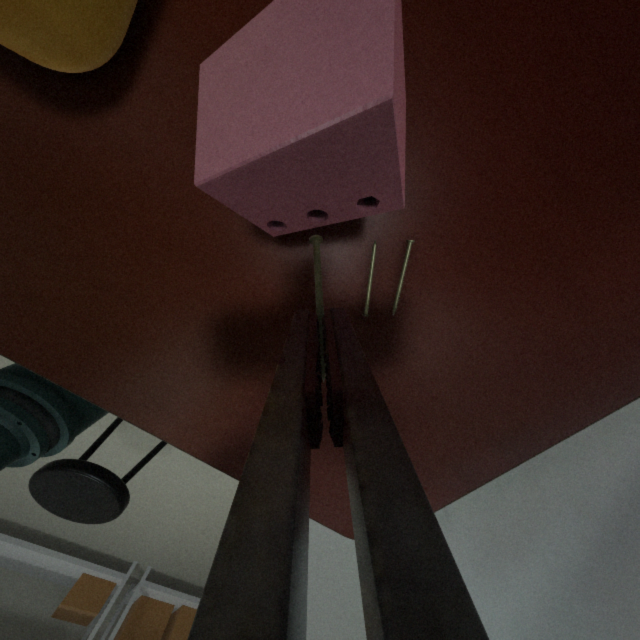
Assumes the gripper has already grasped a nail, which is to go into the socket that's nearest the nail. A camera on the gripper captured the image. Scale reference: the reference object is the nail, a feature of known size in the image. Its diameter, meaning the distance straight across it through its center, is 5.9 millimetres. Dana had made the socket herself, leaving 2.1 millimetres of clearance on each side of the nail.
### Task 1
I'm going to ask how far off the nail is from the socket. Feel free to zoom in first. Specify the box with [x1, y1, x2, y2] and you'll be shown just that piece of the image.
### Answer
[240, 160, 390, 310]
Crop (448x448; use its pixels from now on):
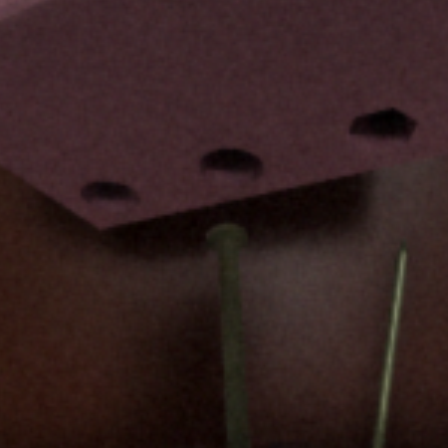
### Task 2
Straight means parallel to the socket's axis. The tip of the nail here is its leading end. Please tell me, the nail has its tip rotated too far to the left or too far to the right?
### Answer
Too far to the left.
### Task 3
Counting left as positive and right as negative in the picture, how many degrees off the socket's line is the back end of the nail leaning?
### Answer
-4°
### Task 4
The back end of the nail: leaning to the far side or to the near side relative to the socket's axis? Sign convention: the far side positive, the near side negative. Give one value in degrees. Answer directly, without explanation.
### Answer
-10
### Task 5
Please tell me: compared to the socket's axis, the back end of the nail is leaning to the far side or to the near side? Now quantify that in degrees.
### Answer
10° to the near side
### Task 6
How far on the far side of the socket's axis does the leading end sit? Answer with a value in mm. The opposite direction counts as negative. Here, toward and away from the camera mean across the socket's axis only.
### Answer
-4.0
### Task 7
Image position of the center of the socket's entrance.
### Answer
(231, 168)
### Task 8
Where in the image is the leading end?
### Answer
(227, 235)
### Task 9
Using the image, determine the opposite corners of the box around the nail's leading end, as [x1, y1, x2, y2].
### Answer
[206, 223, 247, 247]
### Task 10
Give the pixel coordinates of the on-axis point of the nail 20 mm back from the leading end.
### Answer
(234, 365)
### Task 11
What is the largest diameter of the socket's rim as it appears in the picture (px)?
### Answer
67
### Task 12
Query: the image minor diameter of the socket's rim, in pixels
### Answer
37
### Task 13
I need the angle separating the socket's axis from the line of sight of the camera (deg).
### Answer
61
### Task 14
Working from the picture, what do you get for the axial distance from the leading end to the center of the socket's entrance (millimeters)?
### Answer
12.3
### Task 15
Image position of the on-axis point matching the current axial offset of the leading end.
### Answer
(228, 247)
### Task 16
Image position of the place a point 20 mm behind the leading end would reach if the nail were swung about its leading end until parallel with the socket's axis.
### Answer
(223, 372)
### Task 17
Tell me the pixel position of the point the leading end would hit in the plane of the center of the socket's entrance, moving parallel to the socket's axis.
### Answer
(229, 152)
